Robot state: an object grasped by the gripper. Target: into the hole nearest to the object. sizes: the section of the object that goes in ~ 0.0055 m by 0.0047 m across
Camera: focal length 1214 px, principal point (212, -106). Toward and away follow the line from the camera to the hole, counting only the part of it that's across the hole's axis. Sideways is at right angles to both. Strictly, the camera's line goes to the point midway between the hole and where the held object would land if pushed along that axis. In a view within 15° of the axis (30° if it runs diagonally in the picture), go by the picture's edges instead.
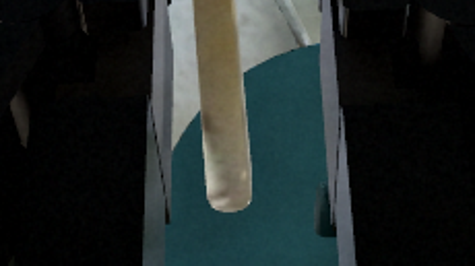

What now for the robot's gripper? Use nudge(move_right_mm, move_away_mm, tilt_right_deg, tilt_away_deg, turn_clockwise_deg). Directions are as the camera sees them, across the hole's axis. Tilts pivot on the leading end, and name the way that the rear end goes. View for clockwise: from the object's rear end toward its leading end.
nudge(11.2, 7.0, -14, -10, 9)

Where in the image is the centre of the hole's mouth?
(341, 208)

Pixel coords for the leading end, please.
(230, 194)

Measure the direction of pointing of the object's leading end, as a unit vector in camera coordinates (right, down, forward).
[0.06, 0.79, 0.62]

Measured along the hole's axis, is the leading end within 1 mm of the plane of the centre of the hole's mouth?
No
